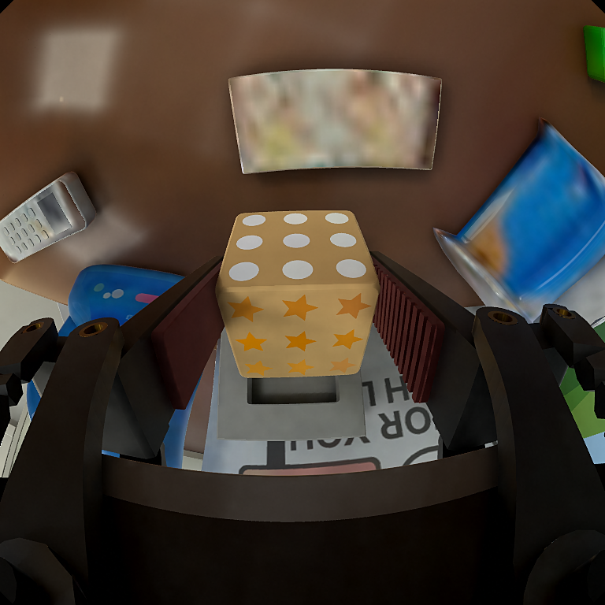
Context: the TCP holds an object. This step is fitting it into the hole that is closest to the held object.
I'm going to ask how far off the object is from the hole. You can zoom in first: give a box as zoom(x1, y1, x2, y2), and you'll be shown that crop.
zoom(140, 170, 420, 450)
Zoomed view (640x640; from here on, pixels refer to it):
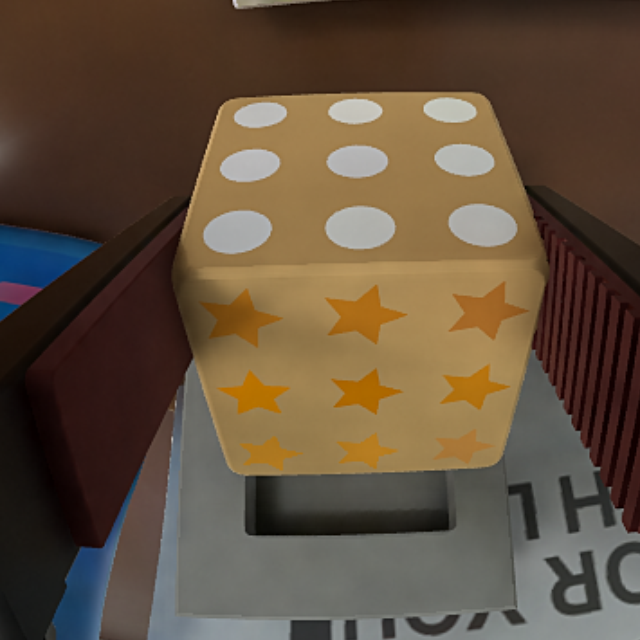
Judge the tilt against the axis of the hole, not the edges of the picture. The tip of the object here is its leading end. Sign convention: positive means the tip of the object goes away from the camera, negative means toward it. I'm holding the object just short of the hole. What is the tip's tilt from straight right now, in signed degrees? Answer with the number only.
-19
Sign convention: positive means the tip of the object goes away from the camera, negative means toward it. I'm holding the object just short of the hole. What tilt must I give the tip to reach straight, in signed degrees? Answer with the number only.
19
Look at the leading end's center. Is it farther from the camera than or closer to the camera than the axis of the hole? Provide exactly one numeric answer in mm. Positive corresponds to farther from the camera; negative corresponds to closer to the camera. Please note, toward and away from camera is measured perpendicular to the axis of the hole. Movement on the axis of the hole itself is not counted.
4.8
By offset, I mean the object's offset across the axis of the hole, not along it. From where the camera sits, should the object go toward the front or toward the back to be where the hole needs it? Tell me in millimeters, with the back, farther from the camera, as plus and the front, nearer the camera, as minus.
-4.8 mm
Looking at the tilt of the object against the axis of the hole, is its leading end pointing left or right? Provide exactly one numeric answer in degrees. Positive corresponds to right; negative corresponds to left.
-2
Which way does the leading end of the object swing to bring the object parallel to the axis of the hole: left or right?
right
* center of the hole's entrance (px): (347, 432)
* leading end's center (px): (361, 371)
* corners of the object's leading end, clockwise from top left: (251, 291), (465, 284), (500, 469), (229, 478)
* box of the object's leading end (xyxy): [229, 284, 500, 478]
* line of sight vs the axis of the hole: 15°
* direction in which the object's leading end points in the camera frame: [0.00, 0.71, 0.70]
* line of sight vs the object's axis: 40°
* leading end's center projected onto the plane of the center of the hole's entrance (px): (363, 415)
